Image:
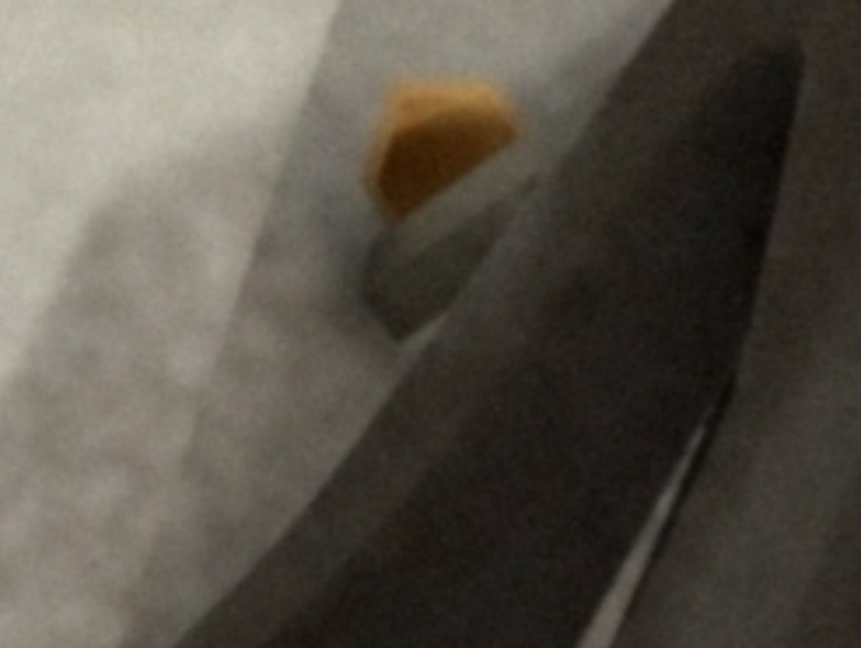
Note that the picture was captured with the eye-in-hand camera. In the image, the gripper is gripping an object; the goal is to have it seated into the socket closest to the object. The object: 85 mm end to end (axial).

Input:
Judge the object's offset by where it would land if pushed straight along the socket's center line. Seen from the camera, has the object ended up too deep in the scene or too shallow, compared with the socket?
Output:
Too shallow

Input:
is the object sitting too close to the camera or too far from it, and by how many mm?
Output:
too close to the camera, 5.2 mm

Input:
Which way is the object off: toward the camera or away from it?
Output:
Toward the camera, 5.2 mm.

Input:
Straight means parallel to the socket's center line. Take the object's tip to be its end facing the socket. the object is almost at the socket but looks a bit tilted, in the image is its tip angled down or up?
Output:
its tip is angled down.

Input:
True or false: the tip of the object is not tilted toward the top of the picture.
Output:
True

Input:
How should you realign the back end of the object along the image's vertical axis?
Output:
Tilt it down

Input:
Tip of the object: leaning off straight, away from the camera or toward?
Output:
Toward

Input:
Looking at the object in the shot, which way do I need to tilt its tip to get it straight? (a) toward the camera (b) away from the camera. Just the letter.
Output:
b

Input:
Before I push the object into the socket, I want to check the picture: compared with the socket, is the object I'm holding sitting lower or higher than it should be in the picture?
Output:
lower
